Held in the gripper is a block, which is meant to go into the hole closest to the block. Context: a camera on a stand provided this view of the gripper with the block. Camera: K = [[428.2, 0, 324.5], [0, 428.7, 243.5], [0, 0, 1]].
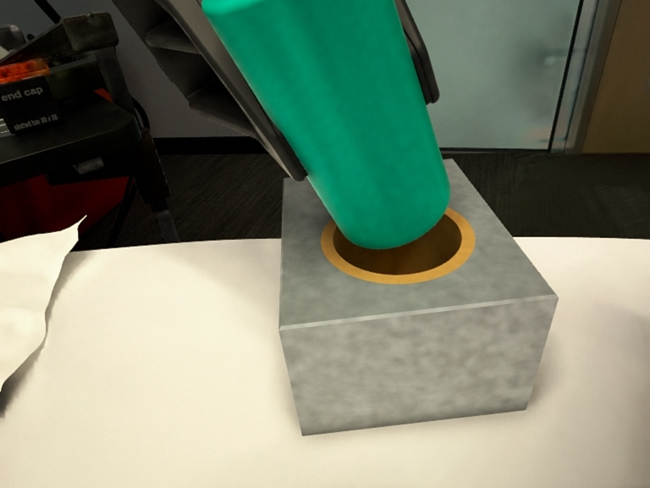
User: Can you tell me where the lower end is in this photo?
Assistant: (392, 203)
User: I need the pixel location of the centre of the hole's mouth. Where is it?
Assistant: (395, 234)
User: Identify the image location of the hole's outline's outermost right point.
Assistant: (461, 234)
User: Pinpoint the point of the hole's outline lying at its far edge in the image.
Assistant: (395, 202)
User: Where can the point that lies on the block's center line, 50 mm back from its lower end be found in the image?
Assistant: (306, 13)
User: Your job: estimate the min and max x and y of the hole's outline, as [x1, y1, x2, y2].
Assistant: [332, 202, 461, 274]
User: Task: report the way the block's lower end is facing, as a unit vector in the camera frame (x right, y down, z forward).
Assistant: [0.41, 0.59, 0.69]
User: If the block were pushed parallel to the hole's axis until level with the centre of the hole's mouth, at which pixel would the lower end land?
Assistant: (392, 228)
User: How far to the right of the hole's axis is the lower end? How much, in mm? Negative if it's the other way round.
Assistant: -0.8
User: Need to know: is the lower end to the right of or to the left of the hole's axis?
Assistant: left
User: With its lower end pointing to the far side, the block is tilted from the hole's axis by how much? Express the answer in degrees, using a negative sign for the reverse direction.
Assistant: 16
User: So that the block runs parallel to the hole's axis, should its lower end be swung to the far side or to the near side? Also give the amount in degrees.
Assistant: near side, 16°
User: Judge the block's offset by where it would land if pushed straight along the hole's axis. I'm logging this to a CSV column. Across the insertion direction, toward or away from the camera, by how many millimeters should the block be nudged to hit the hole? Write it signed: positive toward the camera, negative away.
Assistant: 2.7
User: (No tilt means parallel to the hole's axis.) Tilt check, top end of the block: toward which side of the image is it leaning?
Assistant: Left
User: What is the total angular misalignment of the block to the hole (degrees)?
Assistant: 23°
